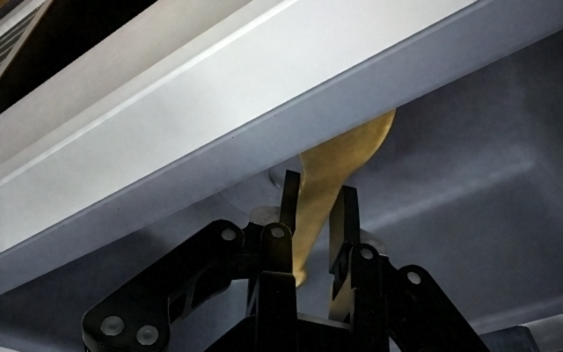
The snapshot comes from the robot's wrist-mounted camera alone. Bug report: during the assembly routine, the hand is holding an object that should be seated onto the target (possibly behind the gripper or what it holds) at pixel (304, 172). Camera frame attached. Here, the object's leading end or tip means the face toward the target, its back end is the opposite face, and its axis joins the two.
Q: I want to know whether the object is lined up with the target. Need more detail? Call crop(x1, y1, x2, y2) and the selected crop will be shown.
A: crop(180, 0, 510, 330)
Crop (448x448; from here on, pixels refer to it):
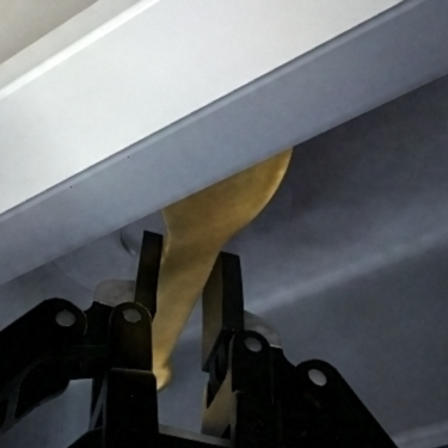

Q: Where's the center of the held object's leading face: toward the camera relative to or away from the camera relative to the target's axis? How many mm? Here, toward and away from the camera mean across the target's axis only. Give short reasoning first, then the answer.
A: Leading end at [174, 267], target at [168, 234]
Gap along the axis ≈ 12.6 mm
Pushed straight on, it lands at [169, 242]
Its miss has a component of 7.6 px away from the camera
Scale that way ≈ 1.7 px/mm
Offset = 7.6 / 1.7 = 4.5 mm
So: 4.5 mm away

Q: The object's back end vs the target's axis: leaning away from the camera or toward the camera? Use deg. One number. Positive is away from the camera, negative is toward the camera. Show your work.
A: If it were straight, the object would be seen about 52° from end-on
It's seen about 50° from end-on
Its back end leans 52 - 50 = 2° toward the camera, so its leading end points away from the camera
So: -2

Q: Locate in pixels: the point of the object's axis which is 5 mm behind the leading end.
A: [176, 277]

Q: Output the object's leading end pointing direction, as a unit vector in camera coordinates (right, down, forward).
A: [-0.16, -0.70, 0.70]

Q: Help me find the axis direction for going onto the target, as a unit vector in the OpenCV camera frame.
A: [-0.09, -0.74, 0.66]

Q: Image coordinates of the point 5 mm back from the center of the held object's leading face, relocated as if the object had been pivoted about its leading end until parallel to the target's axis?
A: [175, 277]
